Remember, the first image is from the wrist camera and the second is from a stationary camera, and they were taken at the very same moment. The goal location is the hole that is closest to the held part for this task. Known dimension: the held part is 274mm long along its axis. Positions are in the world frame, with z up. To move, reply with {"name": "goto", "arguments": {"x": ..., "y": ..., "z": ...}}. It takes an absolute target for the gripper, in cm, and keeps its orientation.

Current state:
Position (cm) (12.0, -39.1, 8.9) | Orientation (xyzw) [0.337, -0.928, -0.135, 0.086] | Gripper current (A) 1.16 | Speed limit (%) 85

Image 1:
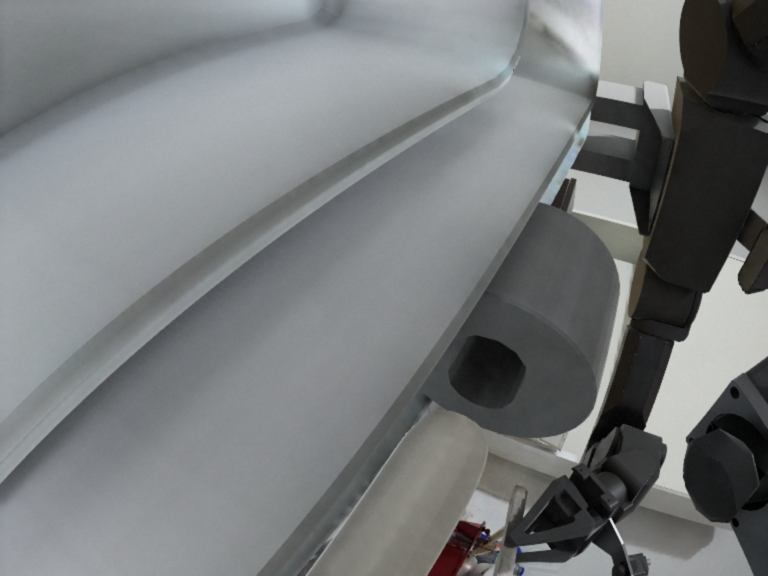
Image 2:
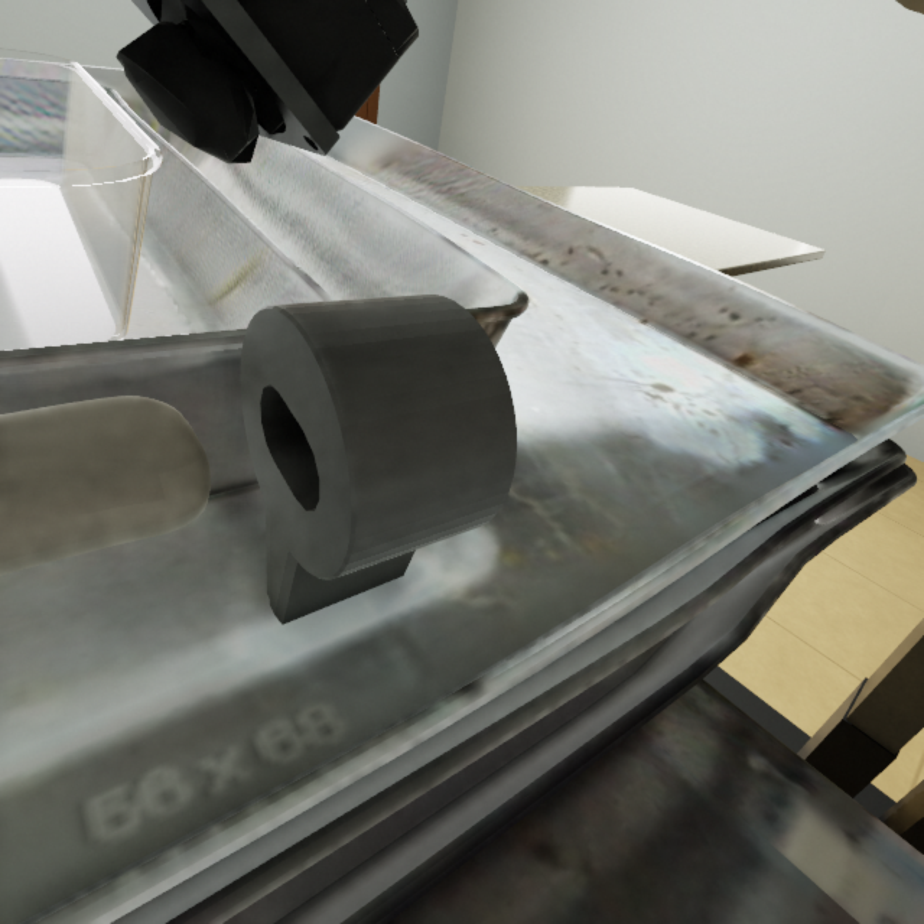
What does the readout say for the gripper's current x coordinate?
12.0 cm
